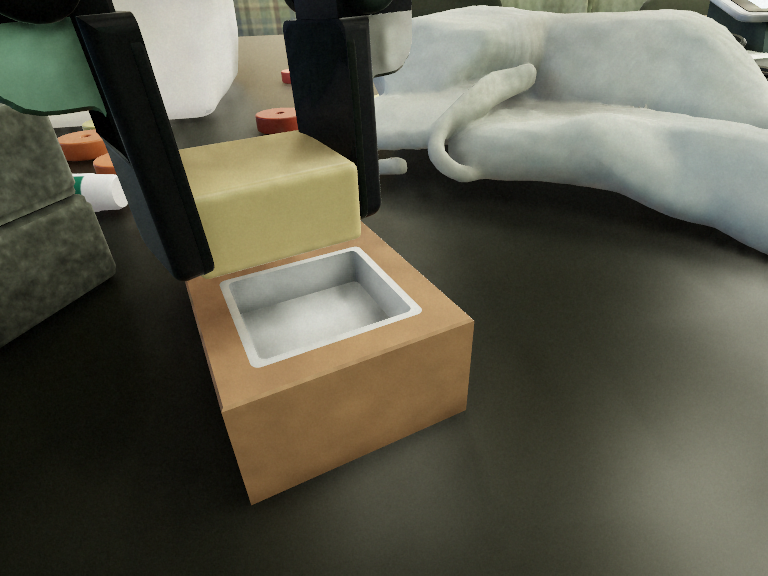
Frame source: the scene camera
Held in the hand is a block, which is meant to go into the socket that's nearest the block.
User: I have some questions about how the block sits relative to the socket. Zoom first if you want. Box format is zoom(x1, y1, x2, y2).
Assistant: zoom(50, 0, 520, 470)
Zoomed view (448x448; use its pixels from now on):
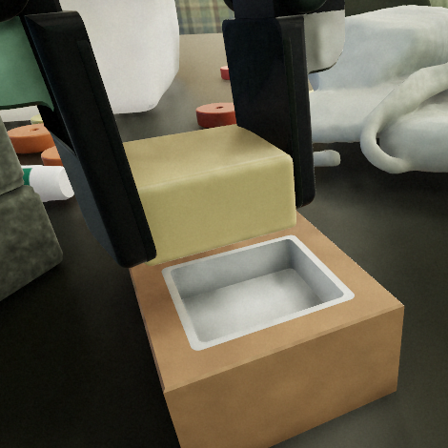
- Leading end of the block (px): [206, 219]
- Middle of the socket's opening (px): [252, 282]
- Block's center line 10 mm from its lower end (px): [198, 177]
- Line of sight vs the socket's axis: 57°
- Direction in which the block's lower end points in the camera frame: [0.03, 0.83, 0.55]
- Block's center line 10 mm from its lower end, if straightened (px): [198, 177]
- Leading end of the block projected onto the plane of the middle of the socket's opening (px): [216, 276]
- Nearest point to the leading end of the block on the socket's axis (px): [244, 224]
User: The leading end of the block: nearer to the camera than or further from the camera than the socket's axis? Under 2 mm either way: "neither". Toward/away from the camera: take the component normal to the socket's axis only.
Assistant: Further
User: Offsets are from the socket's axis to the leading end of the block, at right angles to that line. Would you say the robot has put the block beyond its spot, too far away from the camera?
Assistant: Yes
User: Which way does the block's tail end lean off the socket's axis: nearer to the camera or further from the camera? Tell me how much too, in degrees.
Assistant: 0°
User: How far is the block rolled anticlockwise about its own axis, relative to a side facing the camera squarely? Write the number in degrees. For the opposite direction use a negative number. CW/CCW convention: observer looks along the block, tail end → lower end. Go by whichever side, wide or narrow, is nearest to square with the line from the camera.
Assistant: 12
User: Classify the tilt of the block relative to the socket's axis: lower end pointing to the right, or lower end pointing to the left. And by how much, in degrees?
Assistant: 0°
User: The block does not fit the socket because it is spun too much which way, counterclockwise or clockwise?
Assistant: counterclockwise
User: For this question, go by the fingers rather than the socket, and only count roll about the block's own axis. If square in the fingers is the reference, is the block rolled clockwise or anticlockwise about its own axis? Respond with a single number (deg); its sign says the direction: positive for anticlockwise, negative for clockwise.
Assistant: -9
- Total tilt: 0°
